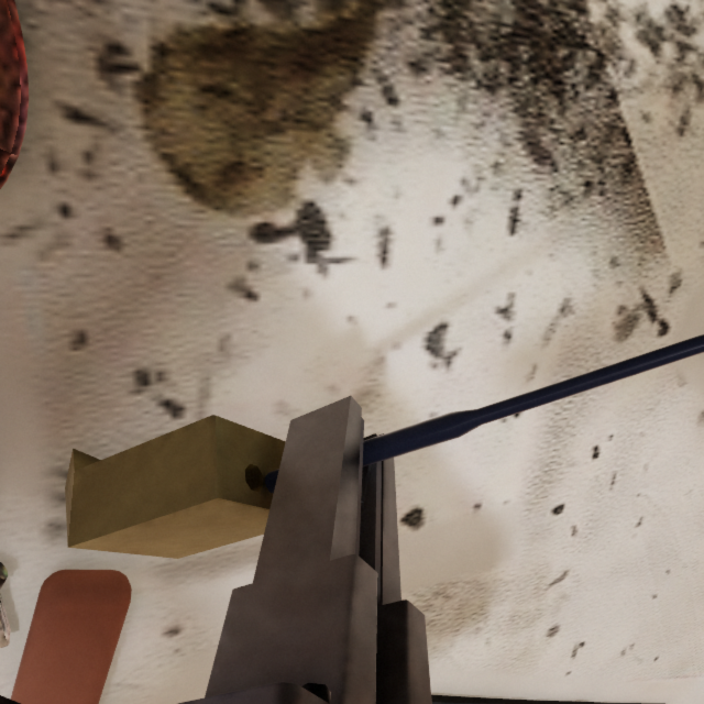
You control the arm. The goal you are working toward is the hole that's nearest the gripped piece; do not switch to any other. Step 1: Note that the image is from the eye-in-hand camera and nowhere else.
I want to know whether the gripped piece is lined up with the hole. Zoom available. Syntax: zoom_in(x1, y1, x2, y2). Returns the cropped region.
zoom_in(220, 410, 340, 530)
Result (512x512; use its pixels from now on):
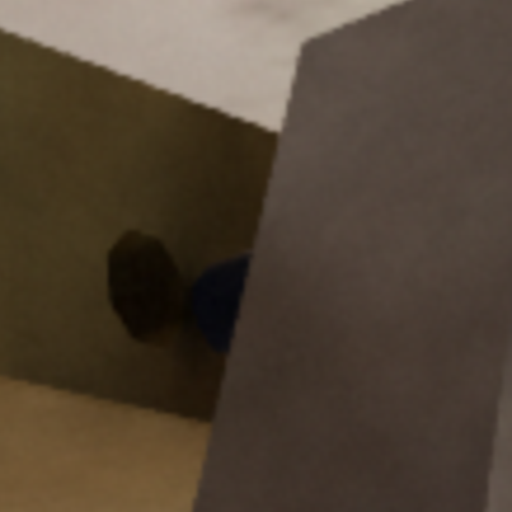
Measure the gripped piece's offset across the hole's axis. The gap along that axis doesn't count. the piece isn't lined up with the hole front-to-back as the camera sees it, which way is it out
back, away from the camera
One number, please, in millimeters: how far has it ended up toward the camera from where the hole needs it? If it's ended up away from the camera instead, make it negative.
-5 mm
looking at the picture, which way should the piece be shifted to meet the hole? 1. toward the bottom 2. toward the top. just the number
2
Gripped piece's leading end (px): [222, 310]
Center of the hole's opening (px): [146, 288]
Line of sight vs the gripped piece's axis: 54 degrees
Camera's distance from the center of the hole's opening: 14.0 cm
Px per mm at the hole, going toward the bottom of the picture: 19.4
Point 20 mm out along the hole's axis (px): [463, 181]
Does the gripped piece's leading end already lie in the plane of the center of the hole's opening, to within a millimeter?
Yes
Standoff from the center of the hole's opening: 1 mm
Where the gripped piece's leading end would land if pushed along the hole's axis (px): [211, 314]
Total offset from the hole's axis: 5 mm
